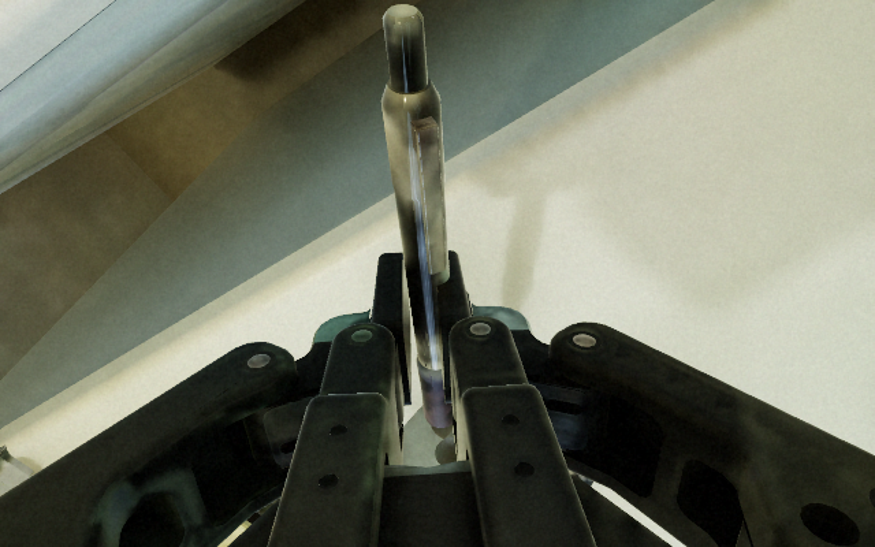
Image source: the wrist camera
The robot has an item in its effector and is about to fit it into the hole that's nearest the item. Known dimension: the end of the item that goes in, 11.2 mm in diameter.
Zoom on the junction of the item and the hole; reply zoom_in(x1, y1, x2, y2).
zoom_in(350, 380, 490, 520)
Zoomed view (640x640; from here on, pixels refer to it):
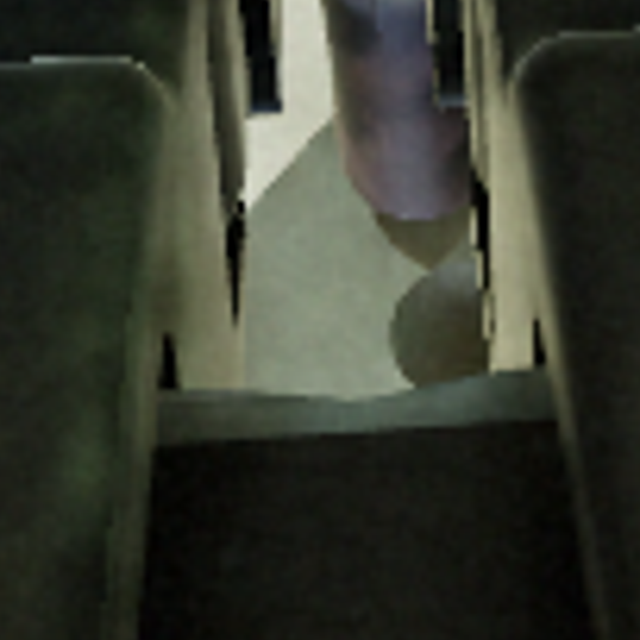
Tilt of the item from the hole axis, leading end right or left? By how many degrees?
Left, 5°
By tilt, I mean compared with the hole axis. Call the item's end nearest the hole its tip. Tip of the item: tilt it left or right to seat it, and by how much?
Right by 5°
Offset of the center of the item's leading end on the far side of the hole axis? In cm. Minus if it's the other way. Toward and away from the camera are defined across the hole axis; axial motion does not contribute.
-0.15
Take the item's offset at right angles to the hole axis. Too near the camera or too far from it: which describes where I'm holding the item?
Too near the camera.
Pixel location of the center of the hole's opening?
(463, 331)
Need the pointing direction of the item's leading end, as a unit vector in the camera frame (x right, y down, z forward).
[0.05, 0.67, 0.74]
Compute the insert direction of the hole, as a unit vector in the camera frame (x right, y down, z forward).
[0.13, 0.66, 0.74]
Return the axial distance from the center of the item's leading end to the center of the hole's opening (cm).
1.79 cm
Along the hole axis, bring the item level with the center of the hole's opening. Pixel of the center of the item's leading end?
(454, 352)
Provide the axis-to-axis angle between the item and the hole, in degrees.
5°
